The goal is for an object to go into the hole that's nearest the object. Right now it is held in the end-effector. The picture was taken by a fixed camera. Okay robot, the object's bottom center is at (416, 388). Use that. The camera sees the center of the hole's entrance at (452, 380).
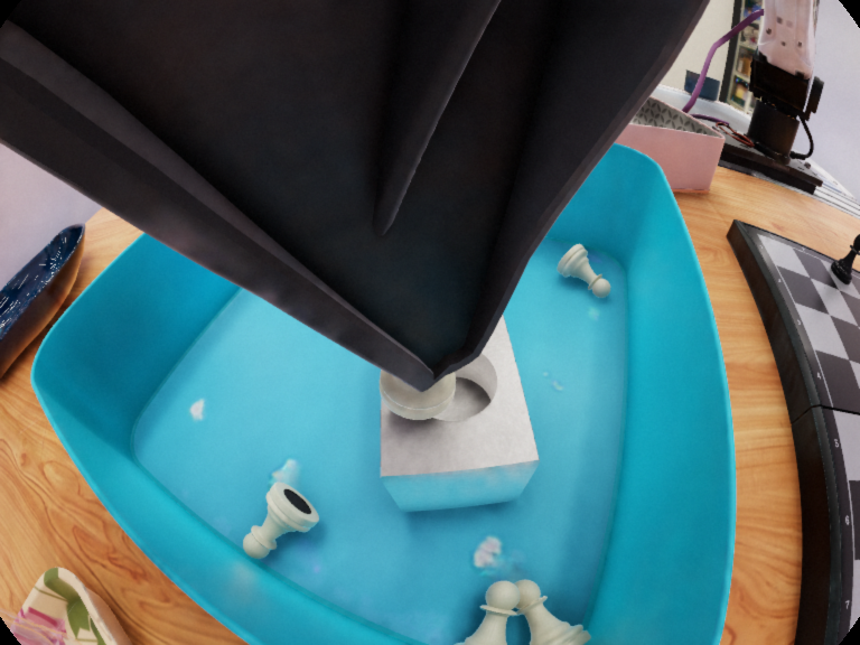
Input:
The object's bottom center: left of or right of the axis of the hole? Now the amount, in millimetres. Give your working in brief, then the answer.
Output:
Bottom at (416, 388), hole at (452, 380)
Gap along the axis ≈ 4.1 mm
Pushed straight in, it lands at (418, 398)
Its miss has a component of 35.3 px left
Scale that way ≈ 4.35 px/mm
Offset = 35.3 / 4.35 = 8.1 mm
Answer: 8.1 mm left
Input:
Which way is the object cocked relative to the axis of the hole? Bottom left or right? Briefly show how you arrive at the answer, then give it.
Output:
Bottom at (416, 388)
10 mm back along its center line: (420, 358)
If it were straight, that would be at (411, 362)
The difference has a component of 8.4 px right
At about 5.1 px/mm, that's 8.4 / 5.1 = 1.6 mm
Its back end leans asin(1.6 / 10) = 9° that way, so its bottom points left
Answer: left
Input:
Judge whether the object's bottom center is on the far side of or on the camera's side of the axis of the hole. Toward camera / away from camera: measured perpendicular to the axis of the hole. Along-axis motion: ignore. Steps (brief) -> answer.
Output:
Bottom at (416, 388), hole at (452, 380)
Gap along the axis ≈ 4.1 mm
Pushed straight in, it lands at (418, 398)
Its miss has a component of 14.7 px towards the camera
Scale that way ≈ 3.69 px/mm
Offset = 14.7 / 3.69 = 4.0 mm
Answer: camera's side
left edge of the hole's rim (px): (406, 384)
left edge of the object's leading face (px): (379, 388)
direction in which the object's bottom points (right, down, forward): [-0.09, 0.73, 0.67]
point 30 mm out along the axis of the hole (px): (448, 283)
